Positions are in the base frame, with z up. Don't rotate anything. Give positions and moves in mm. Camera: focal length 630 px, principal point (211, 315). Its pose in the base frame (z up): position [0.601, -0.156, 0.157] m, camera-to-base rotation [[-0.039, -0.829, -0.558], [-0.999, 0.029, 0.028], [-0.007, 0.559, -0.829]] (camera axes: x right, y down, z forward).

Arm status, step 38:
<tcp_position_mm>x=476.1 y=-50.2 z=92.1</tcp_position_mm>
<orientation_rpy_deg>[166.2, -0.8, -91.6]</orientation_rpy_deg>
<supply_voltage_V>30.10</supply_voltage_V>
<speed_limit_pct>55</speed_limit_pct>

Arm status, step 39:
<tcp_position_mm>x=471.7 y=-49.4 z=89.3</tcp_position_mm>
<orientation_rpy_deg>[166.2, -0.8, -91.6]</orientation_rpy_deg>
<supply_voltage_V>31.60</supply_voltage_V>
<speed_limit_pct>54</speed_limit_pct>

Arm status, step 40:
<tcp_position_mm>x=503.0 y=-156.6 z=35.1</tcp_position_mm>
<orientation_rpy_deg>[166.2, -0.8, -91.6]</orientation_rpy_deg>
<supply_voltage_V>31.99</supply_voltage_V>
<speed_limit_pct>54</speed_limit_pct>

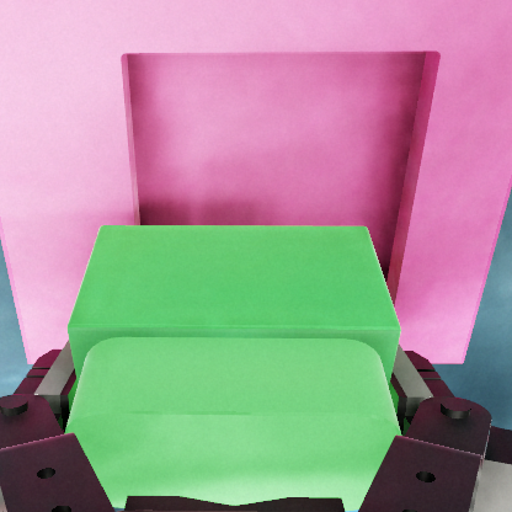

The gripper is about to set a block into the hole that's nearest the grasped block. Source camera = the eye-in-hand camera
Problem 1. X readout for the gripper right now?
503.0 mm
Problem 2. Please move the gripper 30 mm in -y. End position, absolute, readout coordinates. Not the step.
x=503.0 y=-186.6 z=35.1
